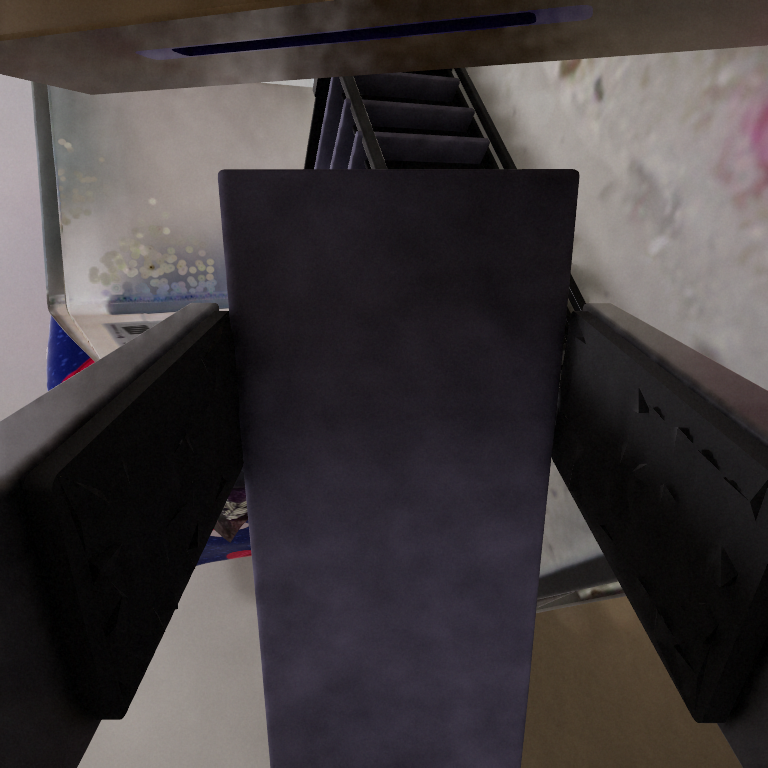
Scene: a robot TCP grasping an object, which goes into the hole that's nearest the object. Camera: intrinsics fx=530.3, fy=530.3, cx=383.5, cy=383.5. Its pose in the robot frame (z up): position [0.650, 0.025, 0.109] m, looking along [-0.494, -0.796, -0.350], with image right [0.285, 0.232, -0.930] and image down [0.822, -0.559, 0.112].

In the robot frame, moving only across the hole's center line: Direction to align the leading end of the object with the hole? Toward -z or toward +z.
+z
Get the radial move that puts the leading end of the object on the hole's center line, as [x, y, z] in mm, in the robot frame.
[-3.9, -3.0, 6.6]
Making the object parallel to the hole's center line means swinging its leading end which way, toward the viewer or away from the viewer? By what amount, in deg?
Toward, 1°
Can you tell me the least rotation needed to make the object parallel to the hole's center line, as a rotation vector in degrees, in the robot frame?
[0, 0, -1]
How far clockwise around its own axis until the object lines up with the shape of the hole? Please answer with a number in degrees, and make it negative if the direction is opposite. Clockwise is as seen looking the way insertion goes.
-20
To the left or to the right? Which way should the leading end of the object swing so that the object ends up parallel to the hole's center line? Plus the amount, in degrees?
0°
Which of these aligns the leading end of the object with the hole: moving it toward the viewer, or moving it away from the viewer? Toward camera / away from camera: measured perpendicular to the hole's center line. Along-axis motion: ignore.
Away
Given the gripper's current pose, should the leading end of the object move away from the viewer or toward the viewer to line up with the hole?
Away
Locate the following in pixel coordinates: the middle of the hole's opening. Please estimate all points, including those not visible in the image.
[336, 37]
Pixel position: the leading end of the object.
[398, 169]
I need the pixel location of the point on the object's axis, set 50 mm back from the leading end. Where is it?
[396, 508]
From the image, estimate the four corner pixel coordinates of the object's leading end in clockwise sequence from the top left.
[217, 168], [580, 168], [573, 170], [223, 170]
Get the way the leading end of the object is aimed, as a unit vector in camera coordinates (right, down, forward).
[0.00, -0.95, -0.30]
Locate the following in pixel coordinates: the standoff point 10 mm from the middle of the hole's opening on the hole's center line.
[338, 125]
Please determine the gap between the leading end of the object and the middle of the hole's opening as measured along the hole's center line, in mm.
15.4 mm
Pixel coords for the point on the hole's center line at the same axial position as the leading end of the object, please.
[339, 169]
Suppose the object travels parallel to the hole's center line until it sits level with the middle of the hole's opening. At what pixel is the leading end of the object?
[400, 32]
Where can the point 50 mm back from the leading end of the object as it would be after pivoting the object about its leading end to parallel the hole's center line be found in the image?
[393, 504]
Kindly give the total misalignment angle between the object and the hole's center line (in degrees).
1°
